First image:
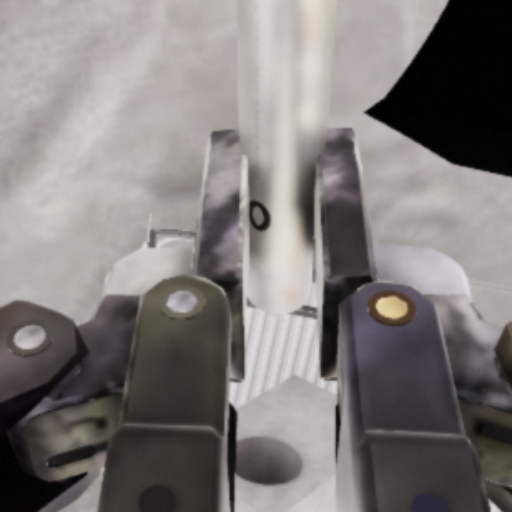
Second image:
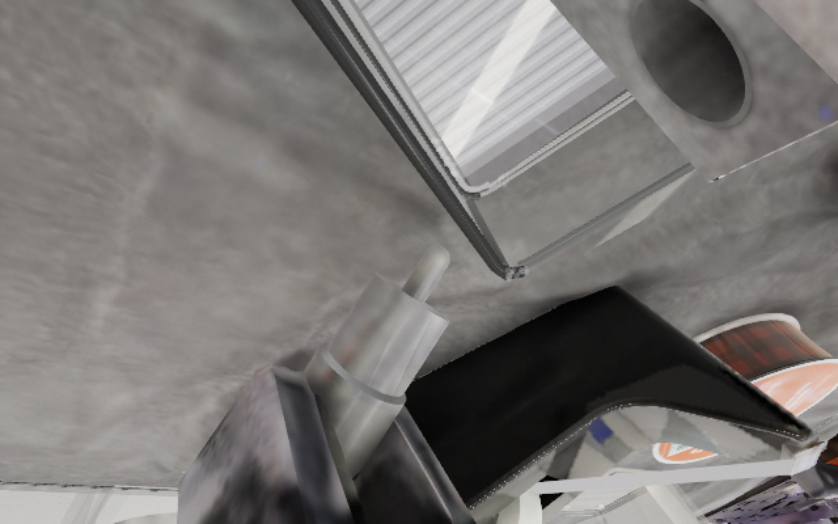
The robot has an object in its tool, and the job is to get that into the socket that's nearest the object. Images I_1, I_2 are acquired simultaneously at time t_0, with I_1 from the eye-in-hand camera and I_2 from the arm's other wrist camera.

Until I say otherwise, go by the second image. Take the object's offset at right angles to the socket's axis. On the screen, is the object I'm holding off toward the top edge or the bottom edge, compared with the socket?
bottom
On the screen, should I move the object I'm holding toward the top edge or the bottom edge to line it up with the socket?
top
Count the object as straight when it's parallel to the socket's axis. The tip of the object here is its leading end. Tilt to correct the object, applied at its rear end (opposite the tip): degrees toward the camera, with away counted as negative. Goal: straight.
-18°
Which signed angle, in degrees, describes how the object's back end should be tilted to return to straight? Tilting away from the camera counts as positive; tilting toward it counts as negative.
+18°
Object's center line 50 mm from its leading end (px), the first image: [283, 121]
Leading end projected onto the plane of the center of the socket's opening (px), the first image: [261, 461]
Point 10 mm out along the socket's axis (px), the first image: [268, 420]
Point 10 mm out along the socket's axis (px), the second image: [604, 121]
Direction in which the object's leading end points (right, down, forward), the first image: [0.07, 0.68, 0.73]
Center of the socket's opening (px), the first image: [263, 459]
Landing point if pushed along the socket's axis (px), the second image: [687, 67]
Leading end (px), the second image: [444, 247]
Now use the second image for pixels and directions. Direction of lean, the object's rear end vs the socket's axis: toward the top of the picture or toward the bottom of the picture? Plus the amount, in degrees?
Down, 21 deg
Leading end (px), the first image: [277, 314]
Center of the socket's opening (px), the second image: [683, 62]
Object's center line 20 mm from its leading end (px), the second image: [365, 368]
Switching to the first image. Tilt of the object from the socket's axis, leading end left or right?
Right
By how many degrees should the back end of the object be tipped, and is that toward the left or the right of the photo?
3°, toward the right.
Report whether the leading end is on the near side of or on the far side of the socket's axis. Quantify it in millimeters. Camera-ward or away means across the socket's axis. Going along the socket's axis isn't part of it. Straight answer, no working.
Near side, 0.6 mm
